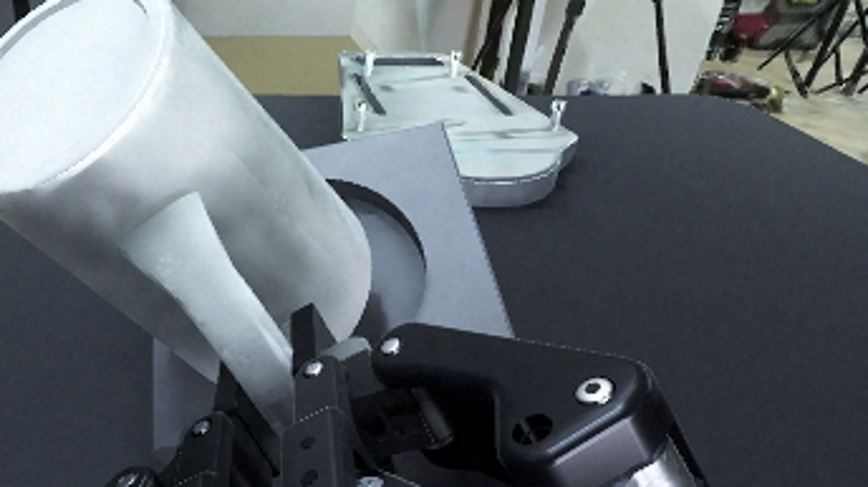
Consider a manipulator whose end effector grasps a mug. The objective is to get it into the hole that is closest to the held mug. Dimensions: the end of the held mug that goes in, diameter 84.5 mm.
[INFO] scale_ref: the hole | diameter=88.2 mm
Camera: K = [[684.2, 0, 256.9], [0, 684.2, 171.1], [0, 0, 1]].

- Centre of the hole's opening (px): (313, 269)
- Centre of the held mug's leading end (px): (267, 280)
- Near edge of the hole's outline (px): (355, 371)
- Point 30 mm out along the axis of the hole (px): (300, 232)
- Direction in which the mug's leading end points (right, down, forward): [0.44, 0.52, 0.73]
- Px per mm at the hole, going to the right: 2.5
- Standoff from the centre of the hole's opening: 10.5 mm
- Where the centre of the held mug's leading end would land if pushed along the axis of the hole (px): (272, 292)
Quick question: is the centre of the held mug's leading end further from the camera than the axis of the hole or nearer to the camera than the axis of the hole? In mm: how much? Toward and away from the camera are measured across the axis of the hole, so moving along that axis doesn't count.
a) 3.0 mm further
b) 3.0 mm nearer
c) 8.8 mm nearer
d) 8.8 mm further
b
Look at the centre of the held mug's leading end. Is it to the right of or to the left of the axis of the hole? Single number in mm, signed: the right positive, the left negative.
-18.2
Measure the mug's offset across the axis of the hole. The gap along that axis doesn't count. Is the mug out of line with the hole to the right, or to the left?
left
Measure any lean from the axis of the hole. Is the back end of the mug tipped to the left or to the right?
left
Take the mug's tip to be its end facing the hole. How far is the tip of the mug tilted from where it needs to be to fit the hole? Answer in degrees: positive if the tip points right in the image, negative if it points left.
+13°
